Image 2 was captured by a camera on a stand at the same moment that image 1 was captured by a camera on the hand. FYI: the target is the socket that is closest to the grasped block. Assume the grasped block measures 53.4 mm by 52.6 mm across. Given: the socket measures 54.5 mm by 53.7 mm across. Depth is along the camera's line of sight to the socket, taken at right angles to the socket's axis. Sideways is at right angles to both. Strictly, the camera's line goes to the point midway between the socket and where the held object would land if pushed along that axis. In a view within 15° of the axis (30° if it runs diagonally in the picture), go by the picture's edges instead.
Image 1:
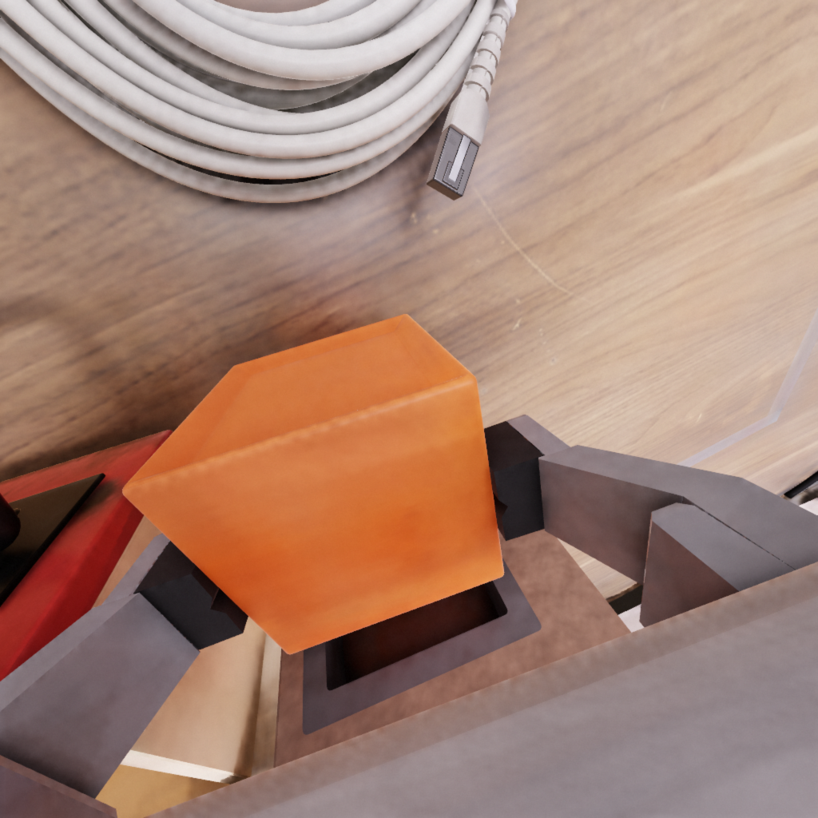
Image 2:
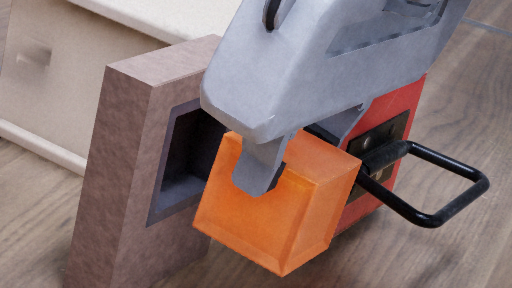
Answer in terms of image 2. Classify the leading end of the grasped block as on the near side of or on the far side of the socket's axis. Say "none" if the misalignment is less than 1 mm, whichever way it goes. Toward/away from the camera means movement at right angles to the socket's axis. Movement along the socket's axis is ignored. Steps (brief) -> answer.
Image 2: leading end at [232, 168], socket at [195, 153]
Image 1: leading end at [384, 526], socket at [398, 562]
Let g be the gap along the axis, d the offset away from image 2's camera, and s the offset downward in image 2
s ≈ -0.8 mm
In image 2 it looks 20.5 mm out along the axis: 0.9 g + 0.44 d = 20.5
In image 1 it looks 0.1 mm across the axis (right is positive): -0.84 d + 0.54 s = 0.1
Solving: g = 23.1 mm, d = -0.6 mm
Answer: none
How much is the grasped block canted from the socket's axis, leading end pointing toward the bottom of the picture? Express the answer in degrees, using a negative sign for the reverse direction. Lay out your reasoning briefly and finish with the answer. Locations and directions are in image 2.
Leading end at [232, 168]
50 mm back along its center line: [316, 214]
If it were straight, that would be at [317, 208]
The difference has a component of 6.0 px toward the bottom of the picture
At about 2.04 px/mm, that's 6.0 / 2.04 = 2.9 mm
Its tail end leans asin(2.9 / 50) = 3° that way, so its leading end points toward the top of the picture
Answer: -3
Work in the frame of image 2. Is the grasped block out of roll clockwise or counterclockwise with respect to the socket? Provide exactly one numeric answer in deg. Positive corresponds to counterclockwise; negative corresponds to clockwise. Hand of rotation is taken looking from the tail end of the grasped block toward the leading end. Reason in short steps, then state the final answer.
Across its leading end, its midline runs from [217, 213] to [249, 122]
Matched to the socket, that would run from [218, 212] to [247, 123]
So it's rolled about 3° clockwise
Answer: -3
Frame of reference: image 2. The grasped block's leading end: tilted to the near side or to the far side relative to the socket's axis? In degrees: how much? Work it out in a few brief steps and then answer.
If it were straight, the grasped block would be seen about 66° from end-on
It's seen about 70° from end-on
Its tail end leans 70 - 66 = 4° to the far side, so its leading end points to the near side
Answer: near side, 4 degrees
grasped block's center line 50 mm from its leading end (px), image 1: [322, 384]
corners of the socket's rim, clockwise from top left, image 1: [320, 527], [442, 482], [509, 613], [327, 692]
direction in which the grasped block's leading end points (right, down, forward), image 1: [0.24, 0.83, 0.50]
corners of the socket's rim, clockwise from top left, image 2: [176, 116], [234, 94], [212, 185], [154, 213]
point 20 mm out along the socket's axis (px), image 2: [227, 168]
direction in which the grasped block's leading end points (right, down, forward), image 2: [-0.83, -0.44, 0.34]
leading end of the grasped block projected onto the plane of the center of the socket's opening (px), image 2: [195, 151]
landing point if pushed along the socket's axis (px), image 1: [399, 565]
